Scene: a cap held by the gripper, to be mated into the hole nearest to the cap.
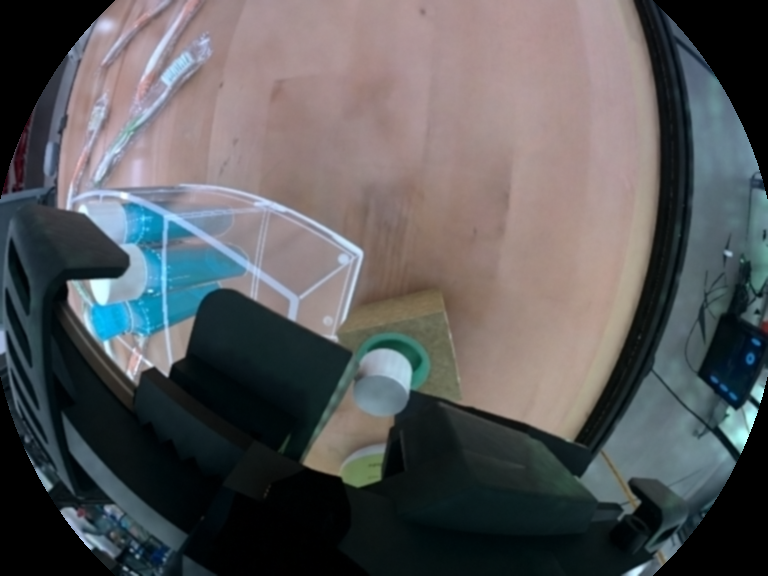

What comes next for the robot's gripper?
Shift the cap 2.7 mm right. Then push it straight in.
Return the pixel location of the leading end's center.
[385, 370]
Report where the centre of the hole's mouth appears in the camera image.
[392, 365]
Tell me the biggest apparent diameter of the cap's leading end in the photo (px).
52 px
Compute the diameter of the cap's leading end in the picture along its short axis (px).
42 px
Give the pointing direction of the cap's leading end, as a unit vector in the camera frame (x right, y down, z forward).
[0.12, -0.31, 0.94]
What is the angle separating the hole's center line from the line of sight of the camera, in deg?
33°
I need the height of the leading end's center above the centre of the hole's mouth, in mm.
7.6 mm
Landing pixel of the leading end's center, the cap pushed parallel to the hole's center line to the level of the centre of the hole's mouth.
[387, 361]
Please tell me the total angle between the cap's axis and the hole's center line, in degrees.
2°
